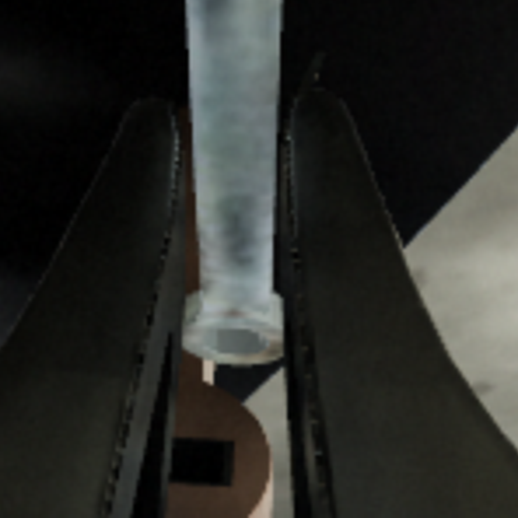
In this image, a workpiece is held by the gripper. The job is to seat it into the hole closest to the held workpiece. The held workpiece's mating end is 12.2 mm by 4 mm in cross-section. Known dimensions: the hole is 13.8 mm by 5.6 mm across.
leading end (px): [237, 349]
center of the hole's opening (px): [162, 459]
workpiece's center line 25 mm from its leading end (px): [235, 243]
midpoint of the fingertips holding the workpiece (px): [235, 135]
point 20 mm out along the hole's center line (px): [152, 380]
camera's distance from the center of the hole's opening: 15.1 cm
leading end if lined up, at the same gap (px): [156, 417]
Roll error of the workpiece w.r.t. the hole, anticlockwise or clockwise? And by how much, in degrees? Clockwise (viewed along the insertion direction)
0.1 degrees clockwise
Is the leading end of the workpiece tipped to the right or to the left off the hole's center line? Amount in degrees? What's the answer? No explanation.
0.6 degrees right
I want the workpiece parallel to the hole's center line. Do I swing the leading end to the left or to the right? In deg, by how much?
0.6 degrees left
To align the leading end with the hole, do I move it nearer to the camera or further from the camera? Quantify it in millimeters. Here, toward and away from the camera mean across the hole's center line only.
9 mm nearer
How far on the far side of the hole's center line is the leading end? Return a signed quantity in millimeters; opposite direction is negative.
9
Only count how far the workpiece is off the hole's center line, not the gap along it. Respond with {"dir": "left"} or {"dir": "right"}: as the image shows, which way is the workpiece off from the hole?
{"dir": "right"}
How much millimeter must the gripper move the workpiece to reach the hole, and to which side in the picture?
9 mm to the left
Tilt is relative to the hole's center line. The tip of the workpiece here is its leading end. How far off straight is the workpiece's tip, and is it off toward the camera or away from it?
5.1°, away from the camera
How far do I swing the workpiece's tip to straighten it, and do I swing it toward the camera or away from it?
5.1°, toward the camera
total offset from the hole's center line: 13 mm
